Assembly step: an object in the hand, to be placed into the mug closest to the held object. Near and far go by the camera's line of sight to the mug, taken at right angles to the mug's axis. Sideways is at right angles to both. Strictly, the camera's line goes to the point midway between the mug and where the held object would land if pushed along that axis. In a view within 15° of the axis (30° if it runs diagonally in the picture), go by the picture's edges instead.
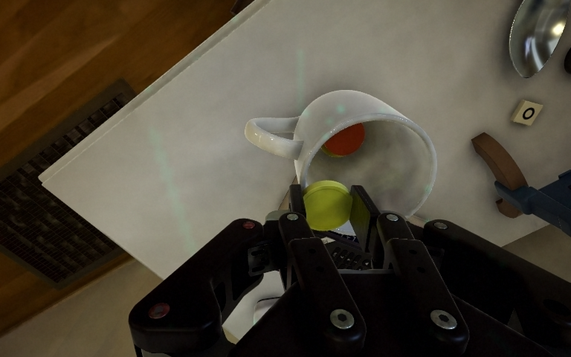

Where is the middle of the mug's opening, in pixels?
(368, 182)
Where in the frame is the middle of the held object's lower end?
(324, 203)
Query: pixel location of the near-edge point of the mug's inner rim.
(345, 127)
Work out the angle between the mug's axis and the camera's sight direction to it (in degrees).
34°
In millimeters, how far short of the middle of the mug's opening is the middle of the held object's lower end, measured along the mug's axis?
5.5 mm
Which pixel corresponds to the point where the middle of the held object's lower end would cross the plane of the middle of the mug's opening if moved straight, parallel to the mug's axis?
(322, 198)
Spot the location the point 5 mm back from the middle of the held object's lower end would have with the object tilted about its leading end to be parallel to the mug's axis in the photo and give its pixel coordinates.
(325, 208)
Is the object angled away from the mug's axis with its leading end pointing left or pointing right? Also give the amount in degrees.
Right, 3°
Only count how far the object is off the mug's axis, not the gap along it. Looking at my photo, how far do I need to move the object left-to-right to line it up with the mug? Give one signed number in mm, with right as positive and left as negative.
+28.8 mm
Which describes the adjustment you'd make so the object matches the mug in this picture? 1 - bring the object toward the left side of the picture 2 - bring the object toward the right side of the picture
2
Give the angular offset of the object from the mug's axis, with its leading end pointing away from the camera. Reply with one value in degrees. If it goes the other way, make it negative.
-2
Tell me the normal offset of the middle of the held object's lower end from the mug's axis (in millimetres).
28.9 mm
